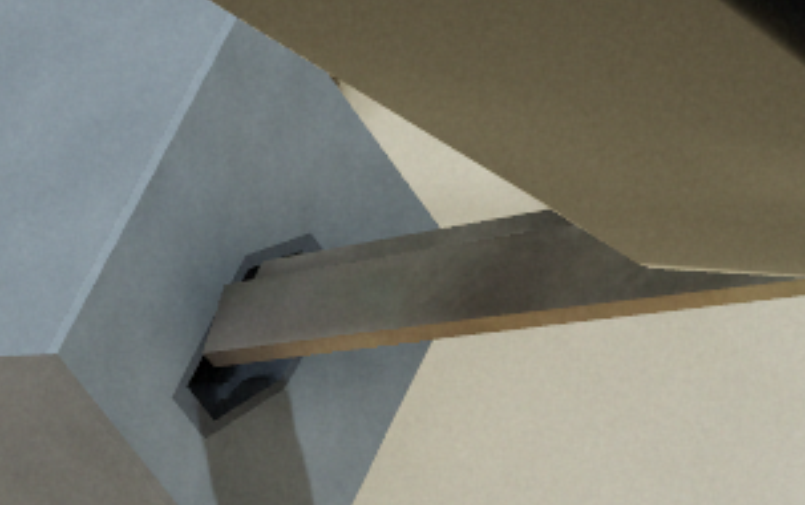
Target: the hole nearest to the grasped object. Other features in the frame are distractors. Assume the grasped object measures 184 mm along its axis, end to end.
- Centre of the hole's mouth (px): (259, 335)
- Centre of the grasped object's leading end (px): (228, 315)
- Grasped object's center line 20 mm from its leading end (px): (460, 278)
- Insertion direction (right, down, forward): [-0.80, 0.07, 0.59]
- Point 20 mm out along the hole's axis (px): (503, 324)
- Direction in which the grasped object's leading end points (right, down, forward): [-0.76, 0.15, 0.63]
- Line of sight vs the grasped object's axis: 48°
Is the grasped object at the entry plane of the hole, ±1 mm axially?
Yes
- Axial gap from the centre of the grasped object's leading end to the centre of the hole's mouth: 1 mm
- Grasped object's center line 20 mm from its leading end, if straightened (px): (473, 304)
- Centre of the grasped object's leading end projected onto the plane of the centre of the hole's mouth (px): (222, 315)
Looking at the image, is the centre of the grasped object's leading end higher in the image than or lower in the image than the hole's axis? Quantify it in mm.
1 mm higher
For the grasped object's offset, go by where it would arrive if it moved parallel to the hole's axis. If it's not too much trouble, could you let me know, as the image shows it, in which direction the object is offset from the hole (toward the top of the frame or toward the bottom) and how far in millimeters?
Toward the top of the frame, 1 mm
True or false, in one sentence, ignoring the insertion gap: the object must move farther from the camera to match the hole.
True, it must move farther from the camera.
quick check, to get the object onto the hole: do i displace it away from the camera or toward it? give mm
away from the camera, 4 mm
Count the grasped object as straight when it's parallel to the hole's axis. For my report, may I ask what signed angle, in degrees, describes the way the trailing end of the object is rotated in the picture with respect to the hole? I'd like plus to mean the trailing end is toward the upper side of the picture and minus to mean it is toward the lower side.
+5°
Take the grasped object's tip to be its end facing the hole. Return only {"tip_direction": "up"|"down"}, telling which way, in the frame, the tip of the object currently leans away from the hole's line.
{"tip_direction": "down"}
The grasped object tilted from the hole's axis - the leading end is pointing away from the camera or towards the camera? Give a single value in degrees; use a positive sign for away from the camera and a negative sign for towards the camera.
3
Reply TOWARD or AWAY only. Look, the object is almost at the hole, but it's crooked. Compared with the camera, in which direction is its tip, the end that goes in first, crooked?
AWAY
